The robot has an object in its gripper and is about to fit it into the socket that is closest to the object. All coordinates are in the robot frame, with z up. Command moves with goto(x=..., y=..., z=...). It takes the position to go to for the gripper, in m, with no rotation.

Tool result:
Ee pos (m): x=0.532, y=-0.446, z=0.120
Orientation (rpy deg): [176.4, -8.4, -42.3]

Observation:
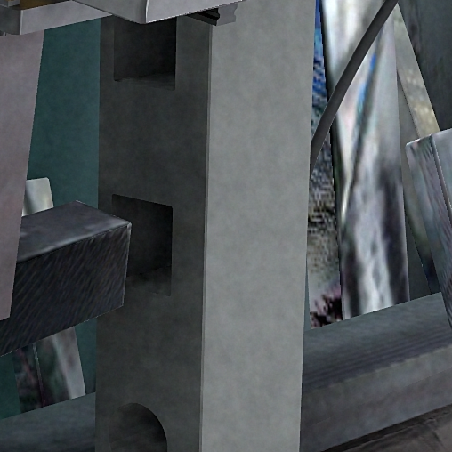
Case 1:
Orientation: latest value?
[176.4, -8.4, -42.3]

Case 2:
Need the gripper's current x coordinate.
0.532
